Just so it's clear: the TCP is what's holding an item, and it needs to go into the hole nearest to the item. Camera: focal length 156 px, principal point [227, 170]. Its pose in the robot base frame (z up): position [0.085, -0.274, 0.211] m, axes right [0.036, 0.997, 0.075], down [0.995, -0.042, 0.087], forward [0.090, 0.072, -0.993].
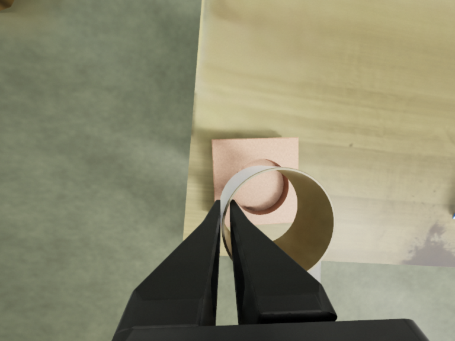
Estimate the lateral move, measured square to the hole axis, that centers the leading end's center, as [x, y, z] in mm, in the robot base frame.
[-4.3, 21.2, 0.0]
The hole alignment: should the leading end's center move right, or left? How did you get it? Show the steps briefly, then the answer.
Leading end at [259, 206], hole at [261, 187]
Gap along the axis ≈ 67.7 mm
Pushed straight in, it lands at [246, 190]
Its miss has a component of 14.6 px left
Scale that way ≈ 0.69 px/mm
Offset = 14.6 / 0.69 = 21.2 mm
=> right
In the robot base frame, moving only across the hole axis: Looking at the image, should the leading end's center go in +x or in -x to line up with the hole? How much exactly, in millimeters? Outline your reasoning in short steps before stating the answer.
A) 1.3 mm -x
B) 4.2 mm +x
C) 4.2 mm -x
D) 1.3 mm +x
Move right ≈ 21.0 mm, along [0.04, 1.00, 0.00]
Move down in the image ≈ -5.0 mm, along [1.00, -0.04, 0.00]
x: 21.0 × 0.04 + -5.0 × 1.0 = -4.2 mm
=> C
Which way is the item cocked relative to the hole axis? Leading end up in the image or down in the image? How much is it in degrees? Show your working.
Leading end at [259, 206]
30 mm back along its center line: [270, 216]
If it were straight, that would be at [270, 217]
The difference has a component of 1.1 px up in the image
At about 1.23 px/mm, that's 1.1 / 1.23 = 0.9 mm
Its back end leans asin(0.9 / 30) = 2° that way, so its leading end points down in the image
=> 2° down
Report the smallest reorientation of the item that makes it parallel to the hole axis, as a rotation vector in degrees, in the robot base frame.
[0, 2, 0]
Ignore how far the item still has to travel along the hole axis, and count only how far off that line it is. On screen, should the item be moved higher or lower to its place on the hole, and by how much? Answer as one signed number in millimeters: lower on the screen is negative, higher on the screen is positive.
+5.0 mm
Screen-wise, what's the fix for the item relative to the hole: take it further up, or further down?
Take it further up on the screen.
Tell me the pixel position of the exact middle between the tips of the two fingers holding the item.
[225, 206]
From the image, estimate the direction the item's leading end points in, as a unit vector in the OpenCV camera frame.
[-0.08, -0.06, 1.00]
